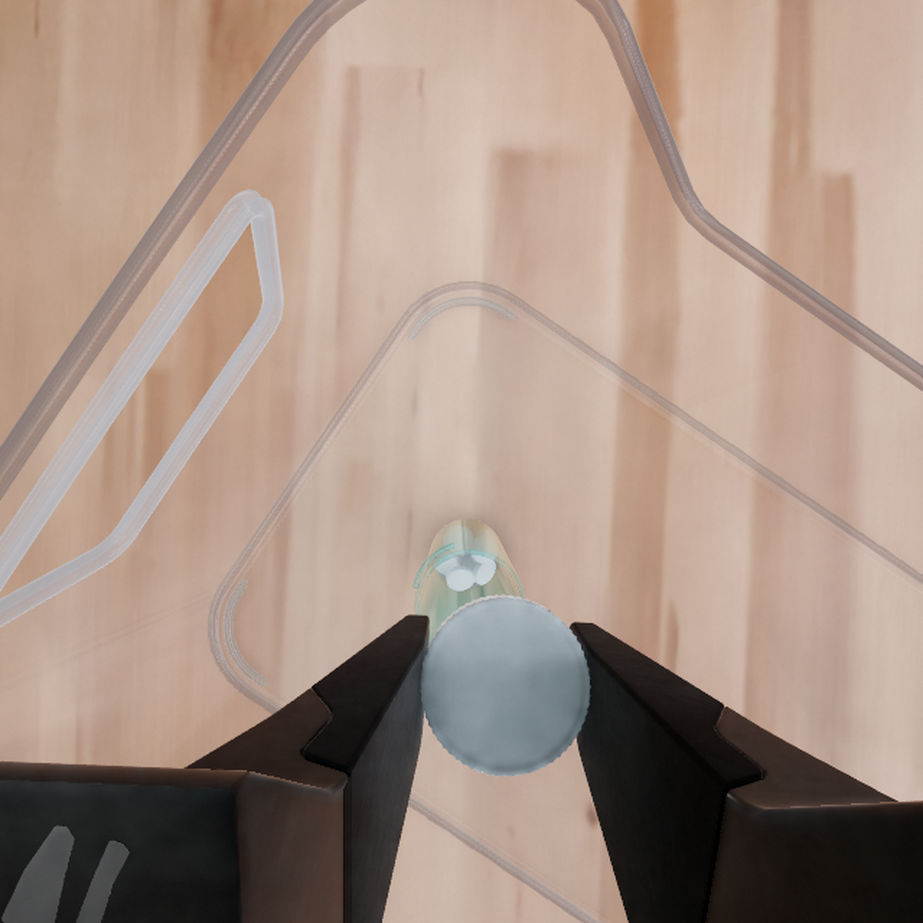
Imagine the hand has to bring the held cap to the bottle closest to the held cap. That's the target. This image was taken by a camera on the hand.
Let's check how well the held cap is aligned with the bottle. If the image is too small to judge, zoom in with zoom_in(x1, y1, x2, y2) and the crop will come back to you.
zoom_in(400, 550, 700, 850)
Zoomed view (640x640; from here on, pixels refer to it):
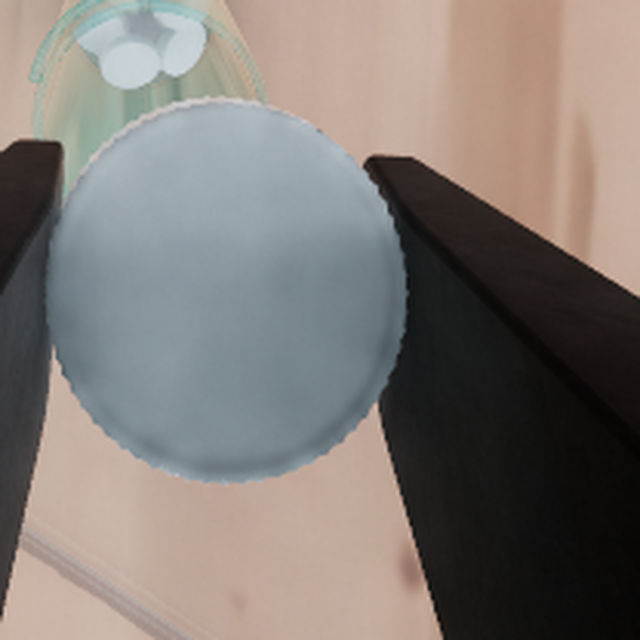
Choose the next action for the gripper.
Swing the held cap's rear end 11.1° away from the camera, pivoting on its leading end. Shift the held cap 4.0 mm left and 6.1 mm toward the camera. Then push it straight on.
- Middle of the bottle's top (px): [151, 120]
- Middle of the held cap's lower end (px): [219, 272]
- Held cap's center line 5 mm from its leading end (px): [224, 284]
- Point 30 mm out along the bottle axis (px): [159, 231]
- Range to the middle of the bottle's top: 12.1 cm
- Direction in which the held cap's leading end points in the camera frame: [-0.01, 0.18, 0.98]
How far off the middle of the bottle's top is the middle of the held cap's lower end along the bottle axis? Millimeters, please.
Hard to tell when looking along the axis: about 15 to 28 mm. A look from the side would settle it.
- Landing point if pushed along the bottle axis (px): [201, 177]
